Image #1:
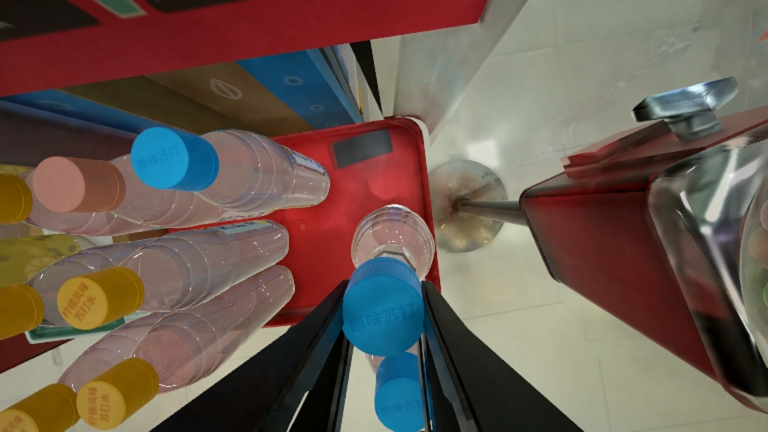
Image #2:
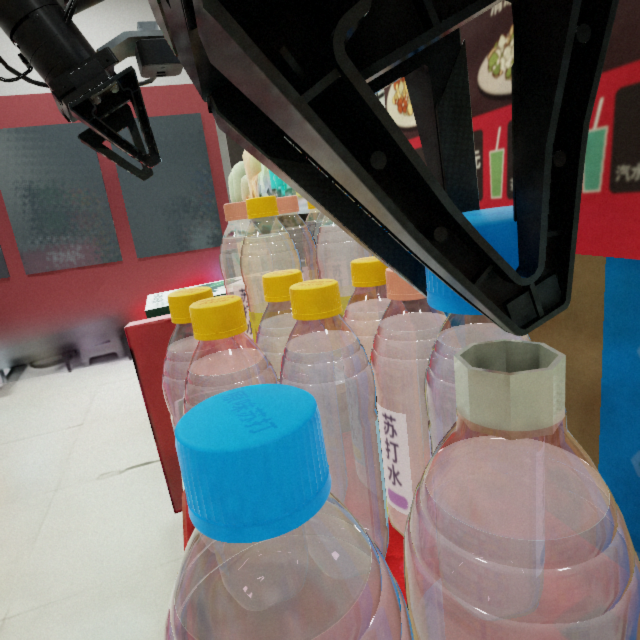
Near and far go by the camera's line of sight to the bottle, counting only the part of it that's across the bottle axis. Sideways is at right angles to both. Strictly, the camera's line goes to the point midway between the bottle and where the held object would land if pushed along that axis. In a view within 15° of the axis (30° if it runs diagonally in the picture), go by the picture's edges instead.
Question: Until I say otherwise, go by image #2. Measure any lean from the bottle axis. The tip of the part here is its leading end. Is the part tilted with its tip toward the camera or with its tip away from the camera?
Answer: It's tilted 2° with its tip away from the camera.
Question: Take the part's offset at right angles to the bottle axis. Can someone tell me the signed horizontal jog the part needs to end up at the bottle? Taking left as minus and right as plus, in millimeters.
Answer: +2.9 mm
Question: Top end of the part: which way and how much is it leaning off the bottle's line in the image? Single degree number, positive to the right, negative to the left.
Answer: -2°
